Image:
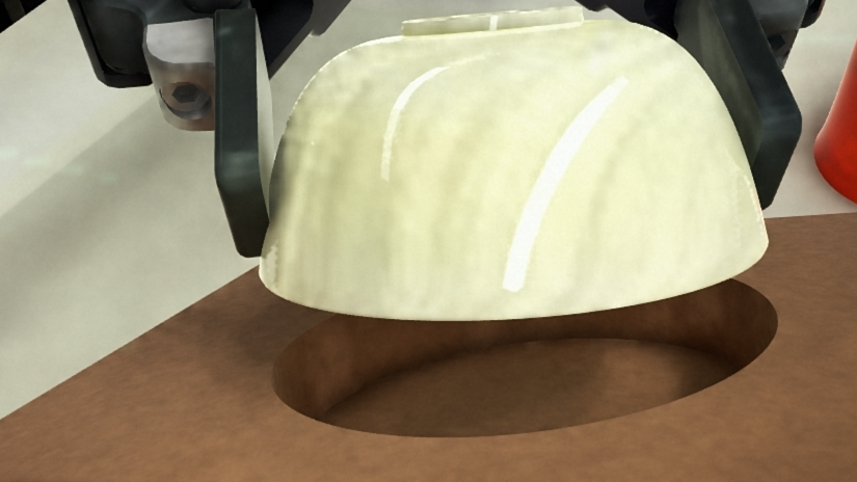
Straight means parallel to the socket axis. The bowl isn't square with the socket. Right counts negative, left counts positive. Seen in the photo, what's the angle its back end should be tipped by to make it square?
4°

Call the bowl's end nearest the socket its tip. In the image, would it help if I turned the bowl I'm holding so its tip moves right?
Yes
